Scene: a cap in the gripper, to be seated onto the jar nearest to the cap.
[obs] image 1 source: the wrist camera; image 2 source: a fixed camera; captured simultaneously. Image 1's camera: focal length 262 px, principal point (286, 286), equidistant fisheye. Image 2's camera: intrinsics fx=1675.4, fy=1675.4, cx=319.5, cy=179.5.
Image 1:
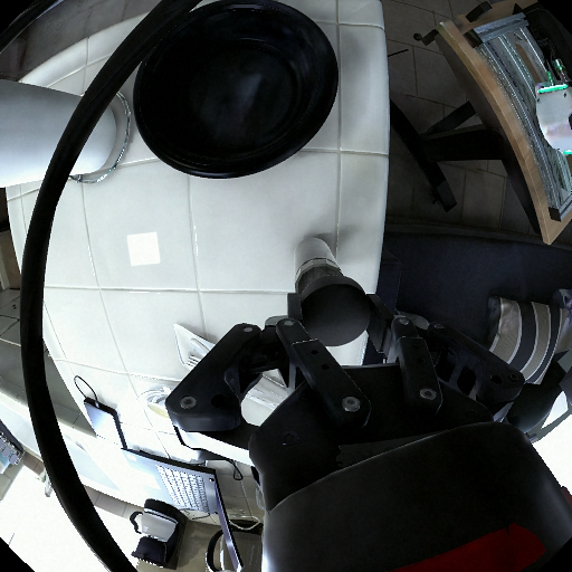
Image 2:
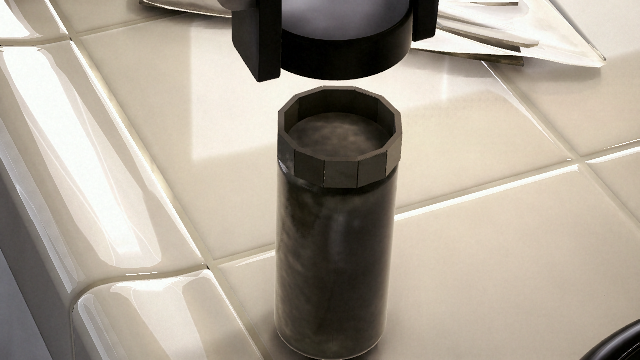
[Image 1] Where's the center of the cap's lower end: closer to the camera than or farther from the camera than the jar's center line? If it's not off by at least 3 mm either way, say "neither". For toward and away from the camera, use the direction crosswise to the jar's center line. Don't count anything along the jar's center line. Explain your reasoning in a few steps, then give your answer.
Image 1: leading end at (332, 307), jar at (320, 288)
Image 2: leading end at (335, 39), jar at (339, 121)
Let g be the gap along the axis, d the offset away from image 1's camera, and s the offset to the right in image 1
s ≈ 4.0 mm
In image 1 it looks 13.4 mm out along the axis: 0.42 g + 0.91 d - 0.02 s = 13.4
In image 2 it looks 24.3 mm out along the axis: 0.79 g + 0.43 d - 0.44 s = 24.3
Solving: g = 33.3 mm, d = -0.5 mm
Final answer: neither
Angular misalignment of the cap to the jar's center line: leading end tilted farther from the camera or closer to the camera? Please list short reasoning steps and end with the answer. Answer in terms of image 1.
Leading end at (332, 307)
10 mm back along its center line: (334, 315)
If it were straight, that would be at (334, 314)
The difference has a component of 1.0 px farther from the camera
At about 1.42 px/mm, that's 1.0 / 1.42 = 0.7 mm
Its back end leans asin(0.7 / 10) = 4° that way, so its leading end points closer to the camera
Final answer: Closer
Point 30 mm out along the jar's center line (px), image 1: (325, 306)
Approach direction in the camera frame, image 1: [0.02, -0.39, 0.92]
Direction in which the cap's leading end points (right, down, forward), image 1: [0.00, -0.46, 0.89]
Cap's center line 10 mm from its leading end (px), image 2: (335, 10)
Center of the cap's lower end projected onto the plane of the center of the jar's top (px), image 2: (330, 127)
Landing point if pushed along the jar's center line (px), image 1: (326, 286)
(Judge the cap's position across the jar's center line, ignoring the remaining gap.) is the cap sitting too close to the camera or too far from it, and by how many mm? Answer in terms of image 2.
too close to the camera, 3.1 mm
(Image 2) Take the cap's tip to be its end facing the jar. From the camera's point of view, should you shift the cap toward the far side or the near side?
The far side
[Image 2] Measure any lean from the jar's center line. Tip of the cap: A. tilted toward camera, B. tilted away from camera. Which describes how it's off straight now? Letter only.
A
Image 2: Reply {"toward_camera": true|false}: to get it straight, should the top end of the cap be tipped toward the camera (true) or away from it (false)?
{"toward_camera": true}
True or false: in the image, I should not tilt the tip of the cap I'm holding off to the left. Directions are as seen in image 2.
False
